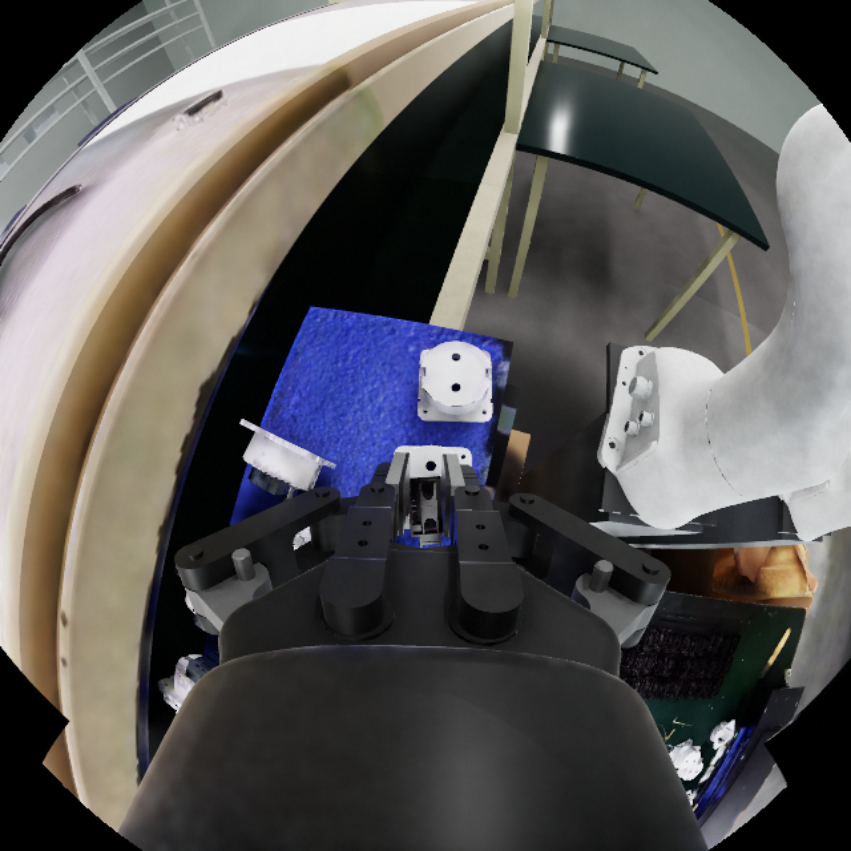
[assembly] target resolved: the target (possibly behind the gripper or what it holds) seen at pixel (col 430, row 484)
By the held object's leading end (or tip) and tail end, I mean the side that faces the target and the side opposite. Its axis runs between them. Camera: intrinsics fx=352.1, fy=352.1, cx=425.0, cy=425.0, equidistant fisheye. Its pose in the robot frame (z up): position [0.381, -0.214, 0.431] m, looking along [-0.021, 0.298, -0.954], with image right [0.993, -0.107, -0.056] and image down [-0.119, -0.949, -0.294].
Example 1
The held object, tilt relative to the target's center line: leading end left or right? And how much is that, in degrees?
2° left
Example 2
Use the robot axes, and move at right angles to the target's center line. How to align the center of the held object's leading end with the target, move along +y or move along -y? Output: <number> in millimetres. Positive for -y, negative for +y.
-12
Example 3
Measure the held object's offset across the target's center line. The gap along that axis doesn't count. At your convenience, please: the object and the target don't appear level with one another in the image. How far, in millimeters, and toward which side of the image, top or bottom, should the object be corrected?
Toward the top, 13 mm
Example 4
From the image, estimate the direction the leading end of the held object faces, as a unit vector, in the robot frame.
[0.00, 0.33, -0.95]
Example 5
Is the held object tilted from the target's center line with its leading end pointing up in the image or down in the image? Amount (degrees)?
19° up
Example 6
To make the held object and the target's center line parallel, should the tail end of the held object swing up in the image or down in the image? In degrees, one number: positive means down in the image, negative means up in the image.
-19
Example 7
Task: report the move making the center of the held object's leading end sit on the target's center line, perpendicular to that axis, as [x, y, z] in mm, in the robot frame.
[2.4, 12.4, 0.0]
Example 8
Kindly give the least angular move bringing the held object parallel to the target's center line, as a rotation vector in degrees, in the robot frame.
[-19, 0, 0]
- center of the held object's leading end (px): [427, 507]
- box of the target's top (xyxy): [390, 445, 469, 524]
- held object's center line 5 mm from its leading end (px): [427, 510]
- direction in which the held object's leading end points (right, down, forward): [0.01, -0.03, 1.00]
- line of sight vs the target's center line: 8°
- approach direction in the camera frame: [0.06, 0.29, 0.95]
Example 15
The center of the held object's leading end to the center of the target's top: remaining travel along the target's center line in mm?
Unclear from nearly end-on: about 0 to 15 mm. A look from the side would help.
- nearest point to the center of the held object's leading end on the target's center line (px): [429, 482]
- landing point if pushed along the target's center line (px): [428, 508]
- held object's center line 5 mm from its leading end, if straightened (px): [426, 506]
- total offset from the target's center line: 13 mm
